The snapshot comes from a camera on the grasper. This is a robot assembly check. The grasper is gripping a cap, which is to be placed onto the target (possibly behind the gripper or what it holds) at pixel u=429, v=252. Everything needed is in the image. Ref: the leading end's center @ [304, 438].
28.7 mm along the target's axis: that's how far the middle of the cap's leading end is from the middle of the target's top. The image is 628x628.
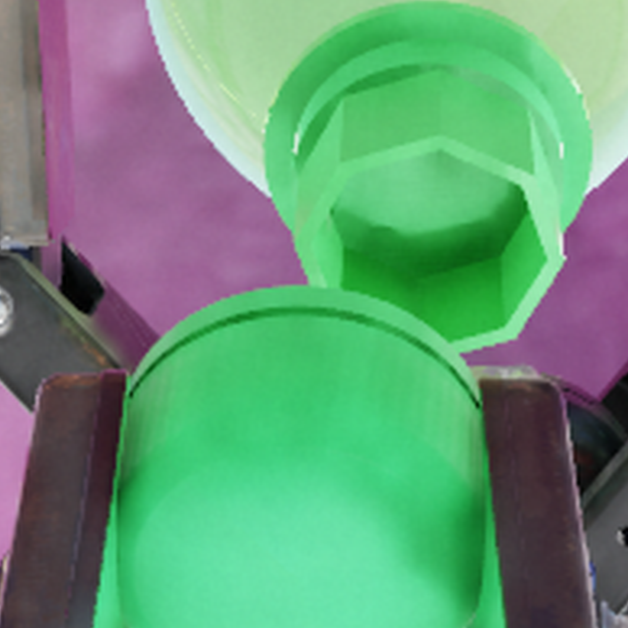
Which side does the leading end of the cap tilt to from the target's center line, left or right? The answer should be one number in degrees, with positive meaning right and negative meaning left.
0
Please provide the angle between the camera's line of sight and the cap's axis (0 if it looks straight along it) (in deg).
38°
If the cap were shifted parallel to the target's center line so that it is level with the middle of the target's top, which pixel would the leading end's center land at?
[317, 246]
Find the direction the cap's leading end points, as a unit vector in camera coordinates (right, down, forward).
[-0.02, -0.49, 0.87]
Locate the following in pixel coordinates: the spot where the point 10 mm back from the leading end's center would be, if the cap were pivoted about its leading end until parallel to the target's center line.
[299, 517]
